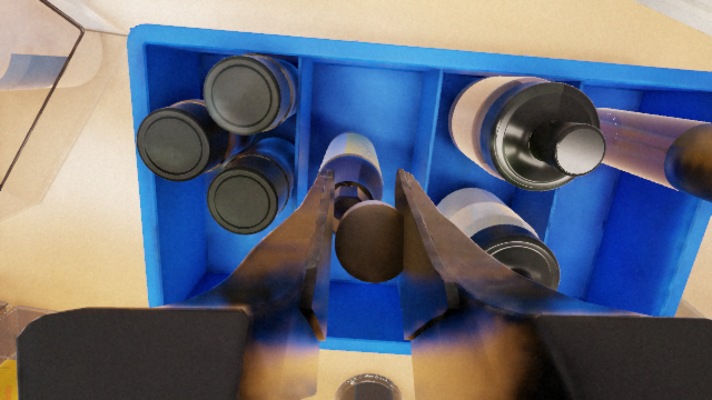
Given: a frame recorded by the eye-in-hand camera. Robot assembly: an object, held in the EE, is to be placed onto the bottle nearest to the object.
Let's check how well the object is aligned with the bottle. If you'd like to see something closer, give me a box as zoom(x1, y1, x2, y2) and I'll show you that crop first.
zoom(290, 150, 430, 290)
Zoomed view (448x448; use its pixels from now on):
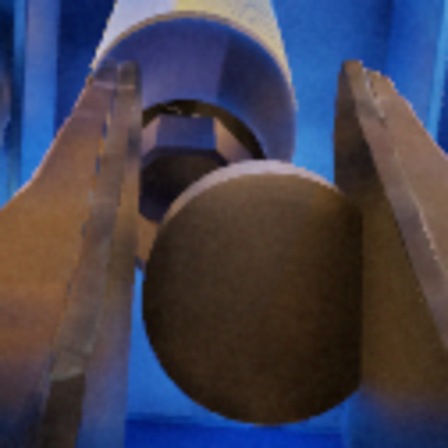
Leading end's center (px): (261,273)
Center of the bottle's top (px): (182,216)
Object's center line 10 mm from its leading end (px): (265,287)
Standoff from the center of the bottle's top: 24 mm
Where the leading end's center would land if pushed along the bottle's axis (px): (255,206)
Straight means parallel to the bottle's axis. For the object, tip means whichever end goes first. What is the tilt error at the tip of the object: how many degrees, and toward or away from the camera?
13° away from the camera
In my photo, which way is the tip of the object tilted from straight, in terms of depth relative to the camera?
Away from the camera
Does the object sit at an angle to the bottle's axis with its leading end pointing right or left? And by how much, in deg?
0°
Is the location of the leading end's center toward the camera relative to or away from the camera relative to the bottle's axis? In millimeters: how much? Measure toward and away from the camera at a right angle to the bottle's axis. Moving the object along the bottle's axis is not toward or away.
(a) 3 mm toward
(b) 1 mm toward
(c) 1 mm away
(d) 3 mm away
b
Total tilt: 13°
